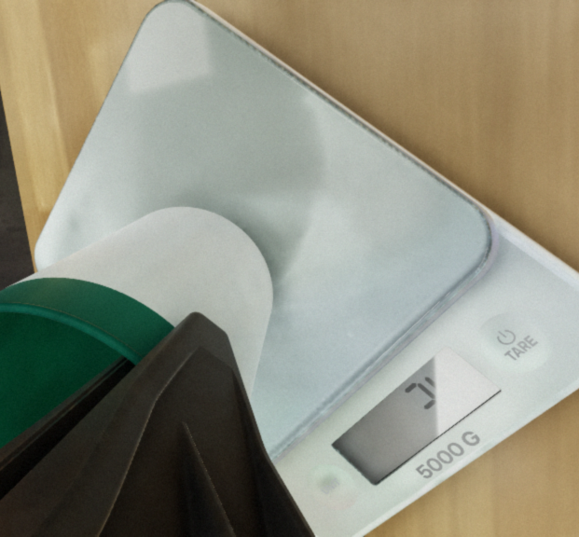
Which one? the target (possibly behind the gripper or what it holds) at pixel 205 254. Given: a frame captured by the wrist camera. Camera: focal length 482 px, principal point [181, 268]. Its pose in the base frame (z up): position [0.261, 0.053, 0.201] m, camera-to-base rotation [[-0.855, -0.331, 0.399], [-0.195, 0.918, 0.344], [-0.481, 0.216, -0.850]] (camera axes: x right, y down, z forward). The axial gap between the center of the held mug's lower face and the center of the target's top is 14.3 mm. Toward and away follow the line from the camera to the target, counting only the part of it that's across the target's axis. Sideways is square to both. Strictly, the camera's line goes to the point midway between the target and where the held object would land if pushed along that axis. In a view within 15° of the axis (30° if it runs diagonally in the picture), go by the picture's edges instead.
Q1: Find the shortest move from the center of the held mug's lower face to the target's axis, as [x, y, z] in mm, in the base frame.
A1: [2.3, -10.3, 0.0]
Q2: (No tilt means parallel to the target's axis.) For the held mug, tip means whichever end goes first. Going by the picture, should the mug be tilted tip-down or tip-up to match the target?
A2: tip-down
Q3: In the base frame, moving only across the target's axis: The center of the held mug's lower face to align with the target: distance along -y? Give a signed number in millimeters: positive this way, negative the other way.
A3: +10.3
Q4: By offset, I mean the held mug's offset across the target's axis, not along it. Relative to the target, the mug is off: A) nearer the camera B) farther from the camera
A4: B
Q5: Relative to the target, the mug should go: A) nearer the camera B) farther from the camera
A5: A
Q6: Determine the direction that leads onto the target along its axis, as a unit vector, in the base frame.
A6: [0.00, 0.00, -1.00]
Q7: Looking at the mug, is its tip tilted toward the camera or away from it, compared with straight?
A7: away
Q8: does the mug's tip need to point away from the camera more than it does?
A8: no
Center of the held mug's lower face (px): [189, 287]
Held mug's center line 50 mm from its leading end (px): [140, 350]
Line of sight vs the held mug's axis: 28.7 deg
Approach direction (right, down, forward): [0.48, -0.22, 0.85]
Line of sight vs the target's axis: 28.5 deg
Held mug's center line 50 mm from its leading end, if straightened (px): [112, 328]
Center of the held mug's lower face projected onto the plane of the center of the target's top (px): [205, 279]
